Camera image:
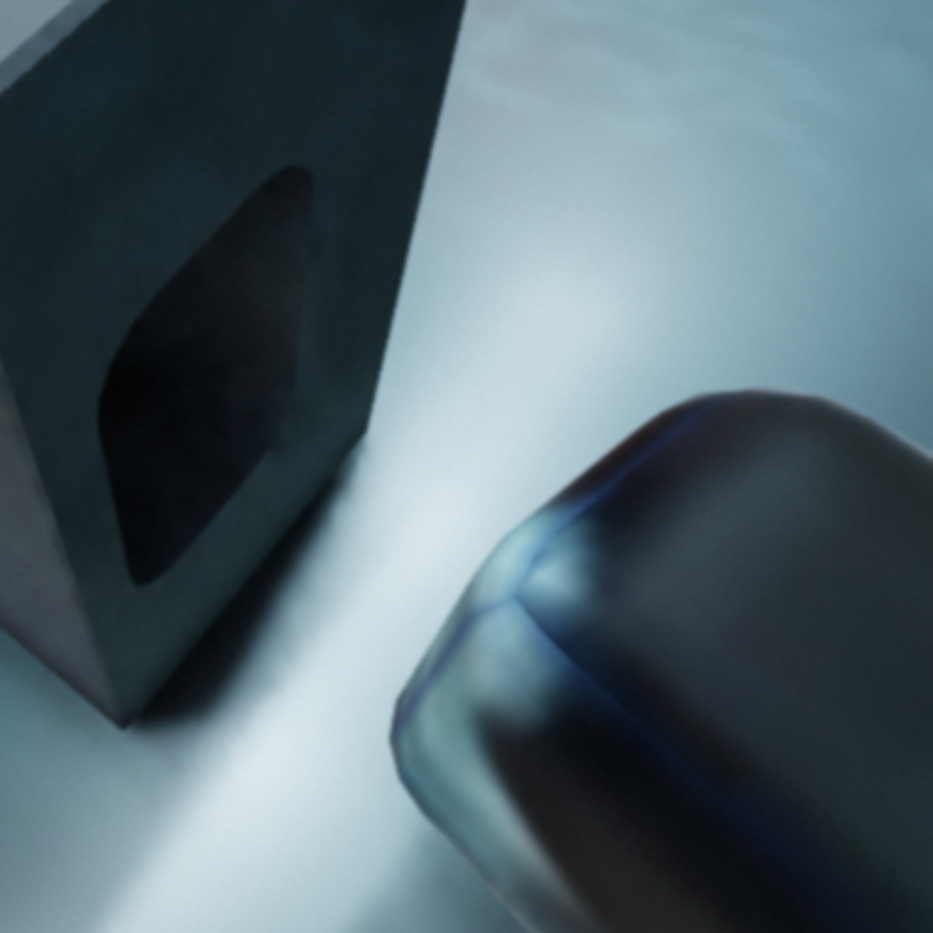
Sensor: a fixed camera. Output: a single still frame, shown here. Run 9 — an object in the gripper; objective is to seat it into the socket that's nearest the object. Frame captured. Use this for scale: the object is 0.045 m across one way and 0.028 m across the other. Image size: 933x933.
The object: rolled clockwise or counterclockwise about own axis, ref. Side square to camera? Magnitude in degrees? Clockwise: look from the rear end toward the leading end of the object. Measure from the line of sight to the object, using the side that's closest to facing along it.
clockwise, 27°

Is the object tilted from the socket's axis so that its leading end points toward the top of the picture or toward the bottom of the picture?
up

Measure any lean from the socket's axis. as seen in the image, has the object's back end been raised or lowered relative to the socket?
it's been lowered.

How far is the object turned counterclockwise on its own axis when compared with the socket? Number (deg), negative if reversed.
0

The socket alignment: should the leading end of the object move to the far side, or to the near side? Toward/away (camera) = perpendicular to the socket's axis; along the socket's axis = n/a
far side

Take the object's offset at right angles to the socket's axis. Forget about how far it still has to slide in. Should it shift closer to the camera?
No

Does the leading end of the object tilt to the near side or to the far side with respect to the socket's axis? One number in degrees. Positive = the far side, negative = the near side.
5

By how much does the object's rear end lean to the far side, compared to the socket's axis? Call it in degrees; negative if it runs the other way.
-5
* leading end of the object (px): [508, 570]
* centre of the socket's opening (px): [214, 405]
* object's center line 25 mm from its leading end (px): [849, 866]
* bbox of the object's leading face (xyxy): [371, 354, 709, 717]
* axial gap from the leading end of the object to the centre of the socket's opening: 27.9 mm
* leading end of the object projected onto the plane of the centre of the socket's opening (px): [206, 394]
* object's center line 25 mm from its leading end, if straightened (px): [901, 800]
